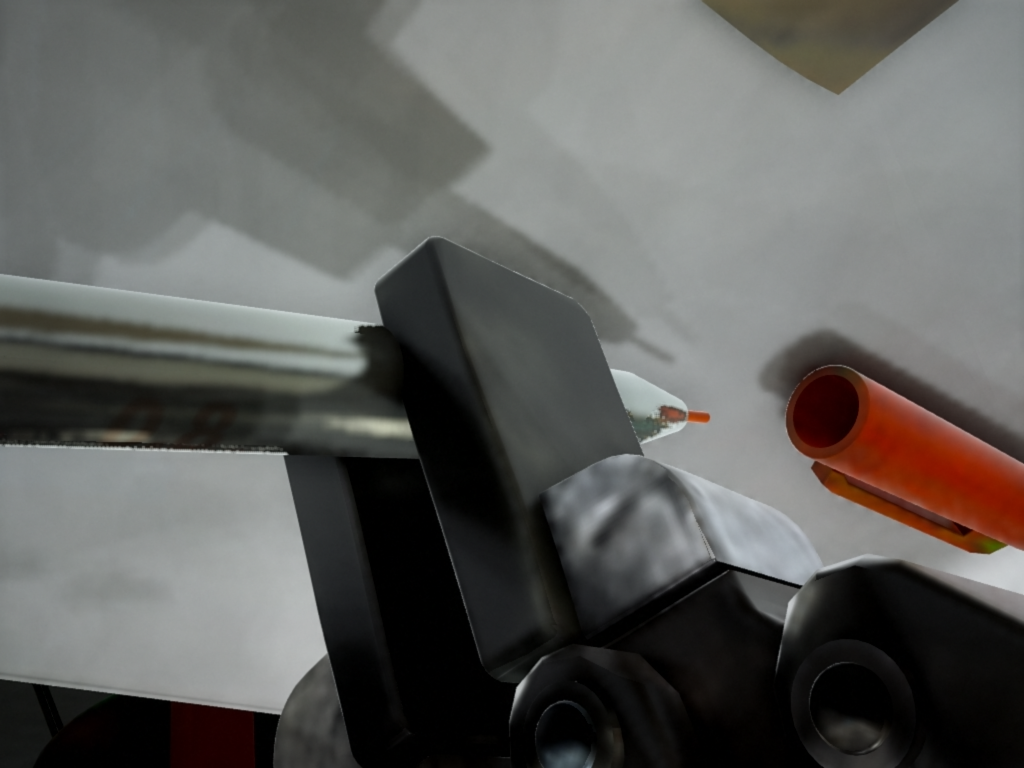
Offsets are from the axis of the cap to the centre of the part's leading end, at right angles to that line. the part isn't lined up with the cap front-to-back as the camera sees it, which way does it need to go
forward, toward the camera
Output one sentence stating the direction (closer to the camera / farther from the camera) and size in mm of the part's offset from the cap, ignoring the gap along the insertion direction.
The part is 4 mm farther from the camera.
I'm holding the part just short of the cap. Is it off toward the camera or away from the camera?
It's off away from the camera.
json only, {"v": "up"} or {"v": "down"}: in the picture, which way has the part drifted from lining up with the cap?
{"v": "down"}
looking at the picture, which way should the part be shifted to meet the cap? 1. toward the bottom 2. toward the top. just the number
2
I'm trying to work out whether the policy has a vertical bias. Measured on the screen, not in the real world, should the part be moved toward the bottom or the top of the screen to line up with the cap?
Top
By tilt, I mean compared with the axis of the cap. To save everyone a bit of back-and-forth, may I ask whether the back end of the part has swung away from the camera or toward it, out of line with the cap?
Toward
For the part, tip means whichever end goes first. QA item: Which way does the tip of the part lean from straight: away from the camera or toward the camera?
The tip leans 16° away from the camera.
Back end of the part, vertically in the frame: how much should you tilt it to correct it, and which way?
8°, up
